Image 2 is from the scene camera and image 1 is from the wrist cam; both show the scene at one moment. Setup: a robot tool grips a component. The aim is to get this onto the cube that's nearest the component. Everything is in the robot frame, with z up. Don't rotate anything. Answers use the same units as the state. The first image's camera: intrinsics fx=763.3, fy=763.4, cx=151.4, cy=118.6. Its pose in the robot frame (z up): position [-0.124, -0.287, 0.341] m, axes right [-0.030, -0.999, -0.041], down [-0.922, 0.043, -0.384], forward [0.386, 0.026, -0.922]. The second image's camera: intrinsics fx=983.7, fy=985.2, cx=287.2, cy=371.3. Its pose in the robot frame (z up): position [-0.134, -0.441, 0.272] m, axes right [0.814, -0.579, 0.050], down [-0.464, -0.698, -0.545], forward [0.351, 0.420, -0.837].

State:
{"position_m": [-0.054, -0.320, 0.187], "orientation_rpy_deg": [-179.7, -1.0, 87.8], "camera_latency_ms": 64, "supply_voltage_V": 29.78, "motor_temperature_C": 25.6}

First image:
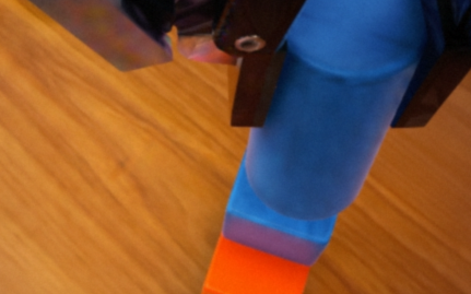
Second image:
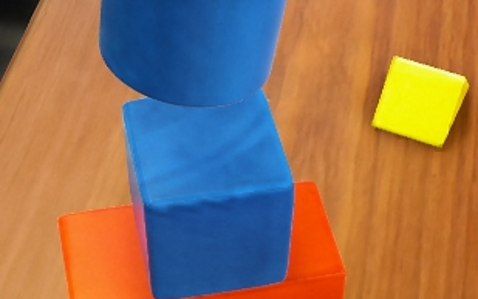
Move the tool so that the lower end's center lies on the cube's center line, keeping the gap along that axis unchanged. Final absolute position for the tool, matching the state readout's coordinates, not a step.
[-0.050, -0.320, 0.187]
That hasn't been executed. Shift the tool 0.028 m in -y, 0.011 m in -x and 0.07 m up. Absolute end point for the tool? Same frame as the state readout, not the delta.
[-0.065, -0.348, 0.257]
